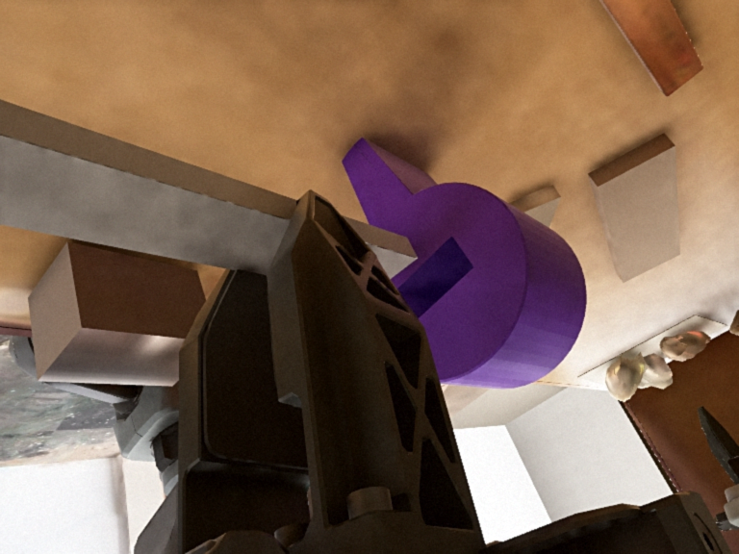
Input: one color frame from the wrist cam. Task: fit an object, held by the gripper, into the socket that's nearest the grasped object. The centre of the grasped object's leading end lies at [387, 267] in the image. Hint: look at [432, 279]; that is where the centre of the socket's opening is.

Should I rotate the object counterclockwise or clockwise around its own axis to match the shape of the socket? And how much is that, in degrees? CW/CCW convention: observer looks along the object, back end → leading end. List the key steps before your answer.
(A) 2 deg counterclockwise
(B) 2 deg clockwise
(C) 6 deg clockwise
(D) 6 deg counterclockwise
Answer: Across its leading end, its midline runs from [364, 286] to [412, 247]
Matched to the socket, that would run from [365, 289] to [410, 244]
So it's rolled about 6° clockwise
=> D
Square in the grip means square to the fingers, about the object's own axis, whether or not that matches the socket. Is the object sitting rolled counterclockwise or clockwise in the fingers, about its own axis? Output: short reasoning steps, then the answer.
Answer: Across its leading end, its midline runs from [364, 286] to [412, 247]
Square in the fingers, that would run from [363, 285] to [412, 248]
So it's rolled about 2° counterclockwise
=> counterclockwise
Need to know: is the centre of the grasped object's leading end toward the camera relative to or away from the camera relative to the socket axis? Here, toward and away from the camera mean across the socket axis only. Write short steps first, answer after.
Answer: Leading end at [387, 267], socket at [432, 279]
Gap along the axis ≈ 11.7 mm
Pushed straight in, it lands at [411, 275]
Its miss has a component of 21.6 px away from the camera
Scale that way ≈ 2.6 px/mm
Offset = 21.6 / 2.6 = 8.3 mm
=> away
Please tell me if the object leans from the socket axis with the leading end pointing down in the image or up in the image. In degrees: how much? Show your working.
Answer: Leading end at [387, 267]
50 mm back along its center line: [256, 230]
If it were straight, that would be at [249, 223]
The difference has a component of 5.0 px down in the image
At about 4.41 px/mm, that's 5.0 / 4.41 = 1.1 mm
Its back end leans asin(1.1 / 50) = 1° that way, so its leading end points up in the image
=> up, 1 deg
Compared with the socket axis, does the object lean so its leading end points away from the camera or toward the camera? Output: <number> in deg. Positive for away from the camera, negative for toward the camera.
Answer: +4
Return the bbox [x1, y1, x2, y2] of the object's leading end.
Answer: [359, 236, 417, 297]
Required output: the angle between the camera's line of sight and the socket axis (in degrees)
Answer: 37 deg
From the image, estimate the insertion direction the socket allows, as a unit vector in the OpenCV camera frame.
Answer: [0.66, 0.19, 0.73]
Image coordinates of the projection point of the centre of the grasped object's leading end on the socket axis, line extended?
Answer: [409, 271]
